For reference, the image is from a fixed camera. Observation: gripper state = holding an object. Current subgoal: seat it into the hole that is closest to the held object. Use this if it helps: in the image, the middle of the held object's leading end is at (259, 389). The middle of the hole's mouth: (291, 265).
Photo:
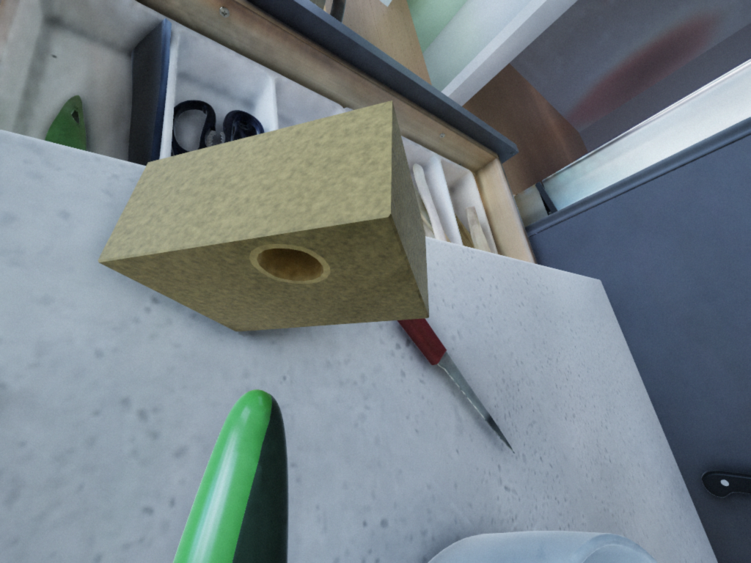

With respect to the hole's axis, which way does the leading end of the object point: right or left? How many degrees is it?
Left, 2°
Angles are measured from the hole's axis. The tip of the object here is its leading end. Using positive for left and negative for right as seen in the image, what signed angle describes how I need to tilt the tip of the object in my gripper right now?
-2°
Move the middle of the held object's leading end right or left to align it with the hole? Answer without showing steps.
Right
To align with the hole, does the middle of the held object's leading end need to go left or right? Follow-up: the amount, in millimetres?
Right, 1.9 mm
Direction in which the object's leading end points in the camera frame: [0.01, -0.90, 0.44]
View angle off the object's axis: 83°
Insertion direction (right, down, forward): [0.03, -0.88, 0.47]
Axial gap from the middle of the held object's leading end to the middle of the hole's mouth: 29.5 mm
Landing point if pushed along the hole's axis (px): (283, 265)
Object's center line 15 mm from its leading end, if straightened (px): (242, 474)
